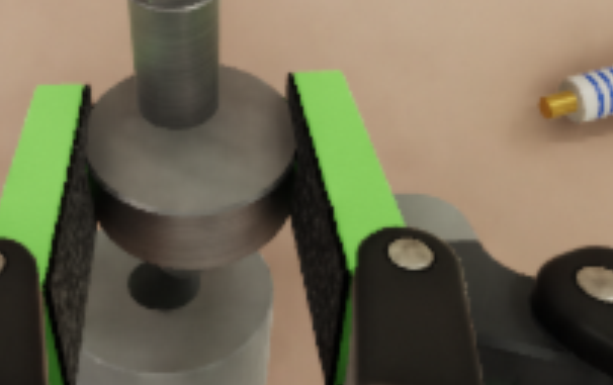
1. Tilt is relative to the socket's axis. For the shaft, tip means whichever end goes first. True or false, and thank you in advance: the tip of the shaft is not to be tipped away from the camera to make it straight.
True
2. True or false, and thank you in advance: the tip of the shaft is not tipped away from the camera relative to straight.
False
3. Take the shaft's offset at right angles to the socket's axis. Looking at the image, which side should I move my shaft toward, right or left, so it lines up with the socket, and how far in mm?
Left, 5 mm
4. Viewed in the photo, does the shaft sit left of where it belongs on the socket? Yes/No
No
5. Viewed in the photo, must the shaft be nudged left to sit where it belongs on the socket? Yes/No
Yes
